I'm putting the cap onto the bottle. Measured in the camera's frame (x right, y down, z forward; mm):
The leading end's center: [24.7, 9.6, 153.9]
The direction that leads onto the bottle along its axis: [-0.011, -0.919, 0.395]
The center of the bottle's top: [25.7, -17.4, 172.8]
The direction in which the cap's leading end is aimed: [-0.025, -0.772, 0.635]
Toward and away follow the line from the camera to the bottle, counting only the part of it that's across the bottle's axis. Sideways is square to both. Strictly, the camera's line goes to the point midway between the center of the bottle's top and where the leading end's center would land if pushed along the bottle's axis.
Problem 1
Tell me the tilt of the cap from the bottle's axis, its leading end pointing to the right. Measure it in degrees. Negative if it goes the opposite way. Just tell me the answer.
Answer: -4
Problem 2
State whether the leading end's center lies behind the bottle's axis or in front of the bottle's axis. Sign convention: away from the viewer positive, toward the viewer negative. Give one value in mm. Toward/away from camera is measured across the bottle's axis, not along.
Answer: -7
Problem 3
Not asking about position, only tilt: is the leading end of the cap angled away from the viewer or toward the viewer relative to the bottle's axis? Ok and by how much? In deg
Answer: 16° away
